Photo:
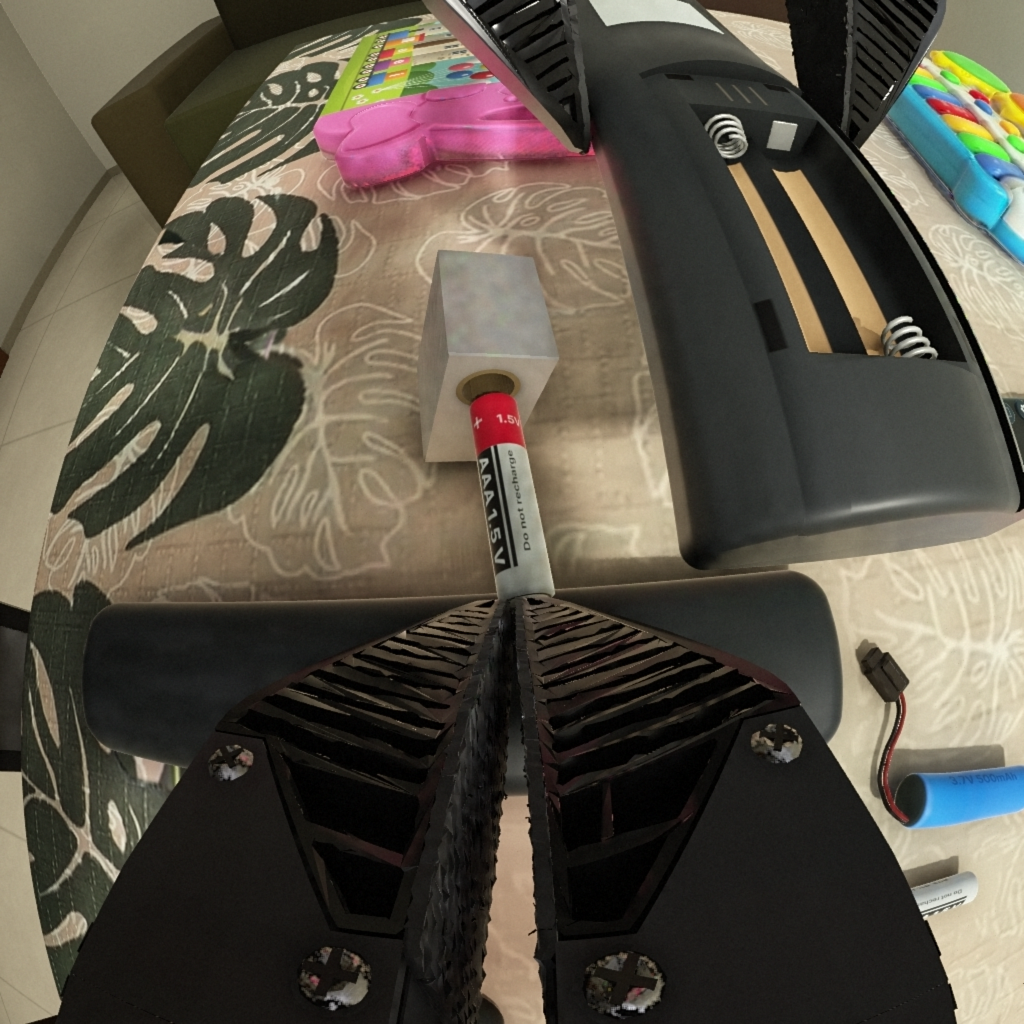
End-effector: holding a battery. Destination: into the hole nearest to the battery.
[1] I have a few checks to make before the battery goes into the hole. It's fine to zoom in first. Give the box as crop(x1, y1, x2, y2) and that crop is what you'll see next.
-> crop(380, 280, 650, 550)
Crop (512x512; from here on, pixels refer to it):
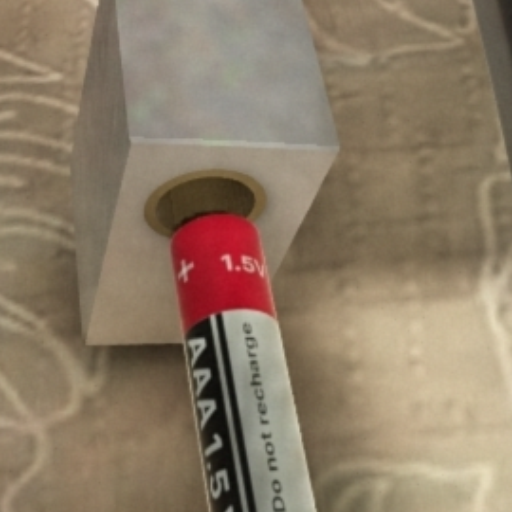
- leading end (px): (212, 231)
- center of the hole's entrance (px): (205, 207)
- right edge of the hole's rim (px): (255, 199)
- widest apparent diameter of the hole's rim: 100 px
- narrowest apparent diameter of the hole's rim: 57 px
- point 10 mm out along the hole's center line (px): (216, 282)
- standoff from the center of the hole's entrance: 1.8 mm
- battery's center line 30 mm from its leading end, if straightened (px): (251, 478)
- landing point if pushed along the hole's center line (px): (210, 218)
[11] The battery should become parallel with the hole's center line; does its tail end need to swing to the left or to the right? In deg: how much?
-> left, 1 degree
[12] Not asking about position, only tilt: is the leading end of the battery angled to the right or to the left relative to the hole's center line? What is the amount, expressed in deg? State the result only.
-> left, 1 degree
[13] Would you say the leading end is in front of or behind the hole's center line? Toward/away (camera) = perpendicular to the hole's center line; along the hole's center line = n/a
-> behind
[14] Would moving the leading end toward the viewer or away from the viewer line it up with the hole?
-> toward
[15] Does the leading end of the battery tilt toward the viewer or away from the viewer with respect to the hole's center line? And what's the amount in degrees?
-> away, 4 degrees
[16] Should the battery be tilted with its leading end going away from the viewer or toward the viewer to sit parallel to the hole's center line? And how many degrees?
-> toward, 4 degrees
